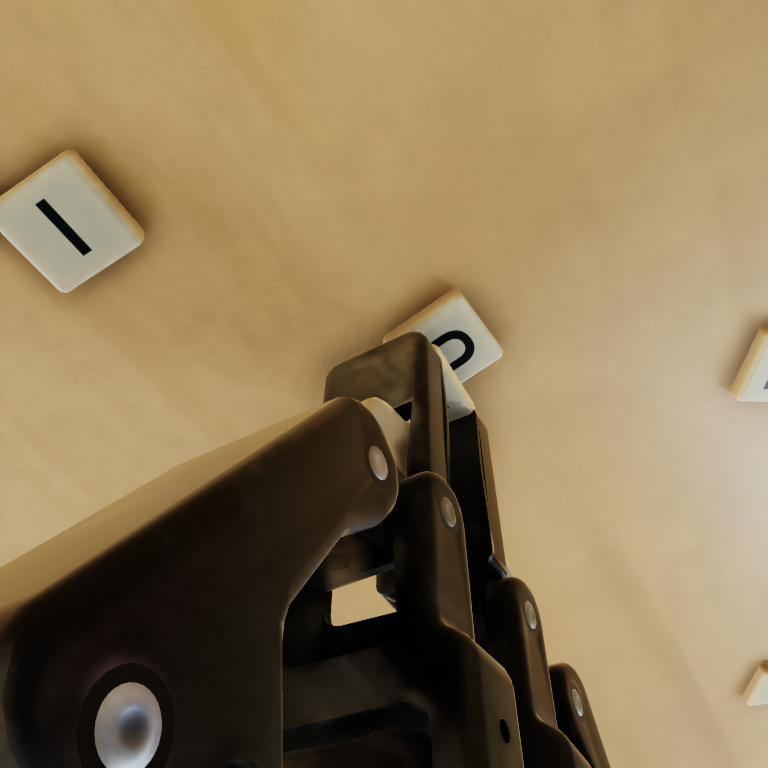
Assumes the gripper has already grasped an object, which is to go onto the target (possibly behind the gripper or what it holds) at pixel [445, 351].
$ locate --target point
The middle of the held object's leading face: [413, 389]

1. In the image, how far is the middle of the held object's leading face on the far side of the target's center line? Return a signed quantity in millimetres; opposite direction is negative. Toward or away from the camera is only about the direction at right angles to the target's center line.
0.9
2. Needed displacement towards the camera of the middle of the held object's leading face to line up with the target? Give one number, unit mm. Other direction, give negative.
0.9
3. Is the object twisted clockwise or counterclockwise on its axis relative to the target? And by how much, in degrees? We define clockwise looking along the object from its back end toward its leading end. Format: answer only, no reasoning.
clockwise, 6°
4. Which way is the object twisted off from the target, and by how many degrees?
Clockwise, 6°
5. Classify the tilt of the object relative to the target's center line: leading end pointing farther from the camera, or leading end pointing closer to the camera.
closer
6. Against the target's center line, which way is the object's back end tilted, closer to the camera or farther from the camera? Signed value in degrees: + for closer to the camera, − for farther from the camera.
-3
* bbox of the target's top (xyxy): [382, 293, 506, 404]
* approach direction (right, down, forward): [-0.15, -0.56, 0.82]
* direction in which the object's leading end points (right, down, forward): [0.06, -0.67, 0.74]
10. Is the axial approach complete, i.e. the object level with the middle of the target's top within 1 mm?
no
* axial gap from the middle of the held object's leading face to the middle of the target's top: 7.2 mm
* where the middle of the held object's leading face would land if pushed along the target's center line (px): [407, 369]
